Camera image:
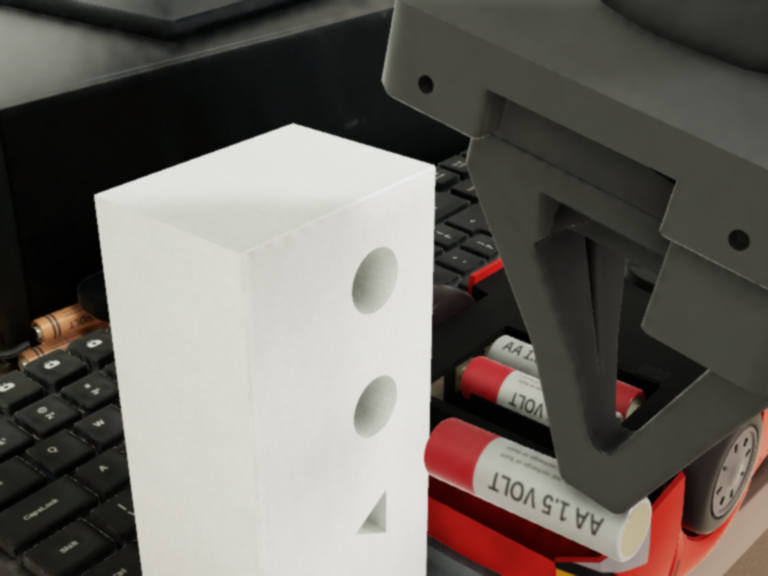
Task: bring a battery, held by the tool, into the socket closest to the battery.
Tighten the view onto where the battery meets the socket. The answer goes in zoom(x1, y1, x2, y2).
zoom(310, 196, 690, 576)
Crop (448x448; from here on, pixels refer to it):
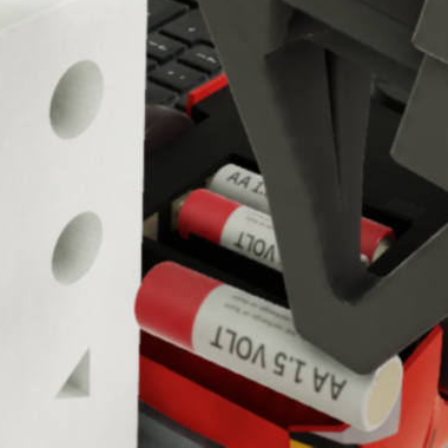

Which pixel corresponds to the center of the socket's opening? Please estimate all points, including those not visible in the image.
[77, 248]

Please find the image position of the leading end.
[150, 292]

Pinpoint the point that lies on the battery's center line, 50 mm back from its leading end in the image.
[384, 394]

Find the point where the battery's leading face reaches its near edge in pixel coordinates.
[133, 284]

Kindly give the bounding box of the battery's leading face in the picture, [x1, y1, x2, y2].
[128, 259, 171, 325]

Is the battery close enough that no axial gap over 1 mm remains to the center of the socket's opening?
no

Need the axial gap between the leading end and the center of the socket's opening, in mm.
20 mm

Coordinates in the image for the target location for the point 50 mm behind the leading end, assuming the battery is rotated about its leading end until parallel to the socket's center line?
[384, 403]

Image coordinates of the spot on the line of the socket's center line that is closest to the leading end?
[155, 285]

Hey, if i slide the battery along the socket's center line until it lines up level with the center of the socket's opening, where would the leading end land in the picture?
[72, 255]

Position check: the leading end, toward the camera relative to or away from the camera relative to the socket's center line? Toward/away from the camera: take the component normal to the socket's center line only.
toward

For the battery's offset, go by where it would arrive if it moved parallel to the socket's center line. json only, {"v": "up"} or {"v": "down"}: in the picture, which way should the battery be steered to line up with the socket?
{"v": "up"}

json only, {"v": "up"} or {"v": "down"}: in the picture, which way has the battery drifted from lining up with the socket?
{"v": "down"}

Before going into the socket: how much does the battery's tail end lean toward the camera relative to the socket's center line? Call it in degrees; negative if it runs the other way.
+2.3

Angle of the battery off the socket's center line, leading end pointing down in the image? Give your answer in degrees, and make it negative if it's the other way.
+1.7

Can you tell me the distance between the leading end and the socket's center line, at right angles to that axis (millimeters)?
2 mm
